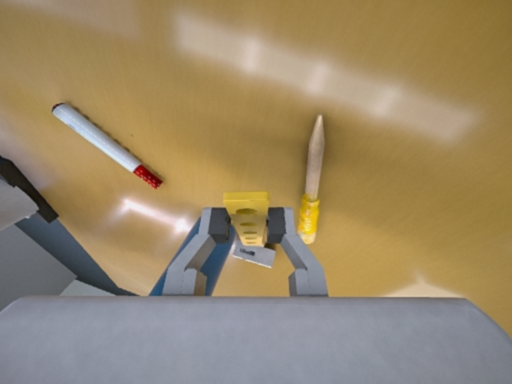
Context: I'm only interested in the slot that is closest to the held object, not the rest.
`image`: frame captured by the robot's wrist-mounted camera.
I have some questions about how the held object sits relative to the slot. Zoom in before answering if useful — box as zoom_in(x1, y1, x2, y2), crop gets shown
zoom_in(200, 200, 300, 300)
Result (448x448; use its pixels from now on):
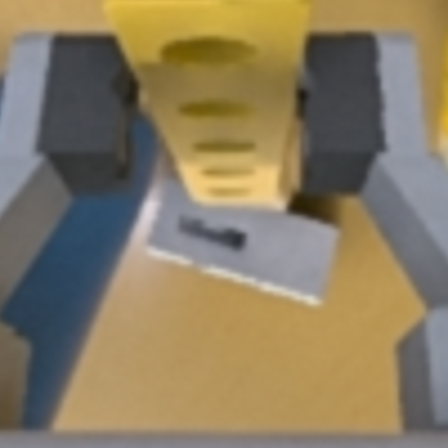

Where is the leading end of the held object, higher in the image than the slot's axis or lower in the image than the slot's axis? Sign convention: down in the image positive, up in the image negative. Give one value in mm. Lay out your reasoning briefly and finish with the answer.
Leading end at (233, 192), slot at (211, 232)
Gap along the axis ≈ 61.1 mm
Pushed straight in, it lands at (238, 221)
Its miss has a component of 11.0 px up in the image
Scale that way ≈ 3.03 px/mm
Offset = 11.0 / 3.03 = 3.6 mm
Final answer: -3.6

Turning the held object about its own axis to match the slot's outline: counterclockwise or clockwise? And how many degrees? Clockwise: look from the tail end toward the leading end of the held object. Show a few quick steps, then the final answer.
Across its leading end, its midline runs from (193, 192) to (272, 191)
Matched to the slot, that would run from (195, 180) to (271, 203)
So it's rolled about 16° counterclockwise
Final answer: Clockwise, 16°

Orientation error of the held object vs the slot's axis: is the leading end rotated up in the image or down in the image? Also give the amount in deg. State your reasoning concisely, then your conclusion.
Leading end at (233, 192)
50 mm back along its center line: (230, 158)
If it were straight, that would be at (226, 154)
The difference has a component of 4.2 px down in the image
At about 4.54 px/mm, that's 4.2 / 4.54 = 0.9 mm
Its tail end leans asin(0.9 / 50) = 1° that way, so its leading end points up in the image
Final answer: Up, 1°

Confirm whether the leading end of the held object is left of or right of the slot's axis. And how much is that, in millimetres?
Right, 9.1 mm

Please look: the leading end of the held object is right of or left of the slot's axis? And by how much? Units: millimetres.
Right, 9.1 mm

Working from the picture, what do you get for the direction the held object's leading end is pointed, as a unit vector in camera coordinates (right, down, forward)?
[-0.01, 0.40, 0.92]
